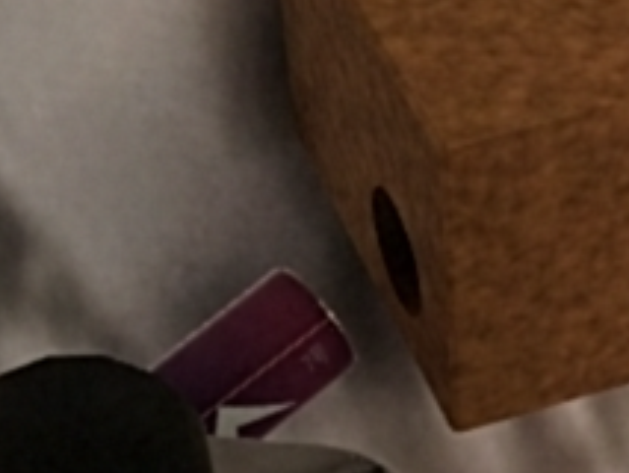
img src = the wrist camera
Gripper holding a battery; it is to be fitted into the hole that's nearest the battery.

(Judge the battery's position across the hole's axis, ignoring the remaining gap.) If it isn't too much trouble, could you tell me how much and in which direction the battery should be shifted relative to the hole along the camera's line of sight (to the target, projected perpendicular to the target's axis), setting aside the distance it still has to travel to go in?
8.2 mm toward the camera
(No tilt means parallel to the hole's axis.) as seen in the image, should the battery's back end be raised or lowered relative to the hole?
it should be raised.
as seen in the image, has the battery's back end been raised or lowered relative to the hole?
it's been lowered.
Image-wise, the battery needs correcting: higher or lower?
Higher
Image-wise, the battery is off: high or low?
Low
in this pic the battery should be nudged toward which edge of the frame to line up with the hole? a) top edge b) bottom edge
a
